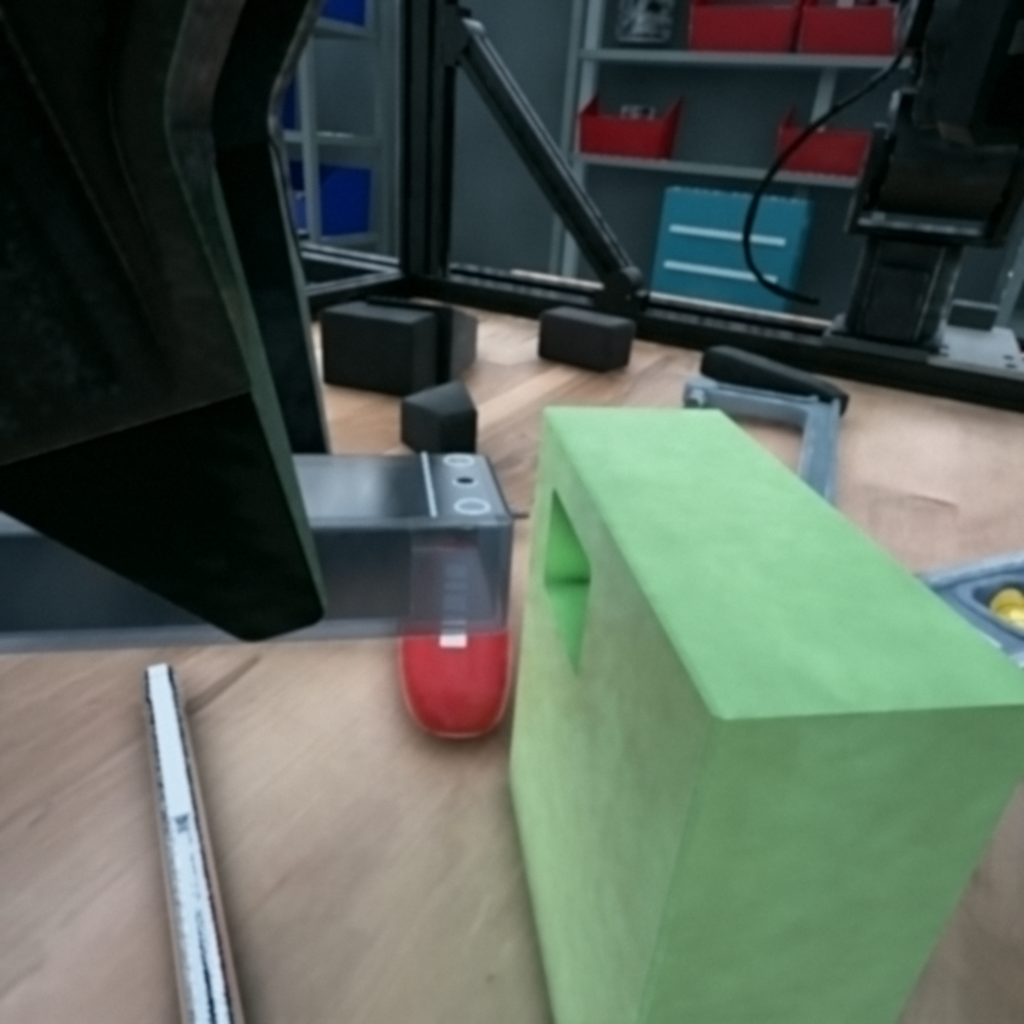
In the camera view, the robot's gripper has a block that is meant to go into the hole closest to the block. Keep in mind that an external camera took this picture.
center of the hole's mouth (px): (564, 576)
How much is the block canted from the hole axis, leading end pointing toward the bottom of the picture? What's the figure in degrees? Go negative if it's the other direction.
-0.6
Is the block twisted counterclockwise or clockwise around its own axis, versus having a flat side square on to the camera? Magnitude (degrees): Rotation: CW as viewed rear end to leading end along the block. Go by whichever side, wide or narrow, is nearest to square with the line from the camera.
clockwise, 25.7 degrees
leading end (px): (498, 537)
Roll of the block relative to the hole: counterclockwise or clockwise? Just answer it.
counterclockwise
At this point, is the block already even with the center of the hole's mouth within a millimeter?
no
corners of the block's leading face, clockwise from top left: (489, 452), (516, 518), (509, 636), (485, 552)
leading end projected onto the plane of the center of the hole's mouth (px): (571, 537)
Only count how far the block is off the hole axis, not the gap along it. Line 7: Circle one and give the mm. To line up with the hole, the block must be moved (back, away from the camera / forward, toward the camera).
Back, away from the camera, 4.8 mm
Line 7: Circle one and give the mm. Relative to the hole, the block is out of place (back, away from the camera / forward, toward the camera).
Forward, toward the camera, 4.8 mm
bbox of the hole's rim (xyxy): [542, 483, 592, 681]
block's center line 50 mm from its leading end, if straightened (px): (118, 541)
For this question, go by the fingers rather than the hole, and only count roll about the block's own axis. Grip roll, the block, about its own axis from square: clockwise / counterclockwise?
counterclockwise
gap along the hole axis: 10.5 mm
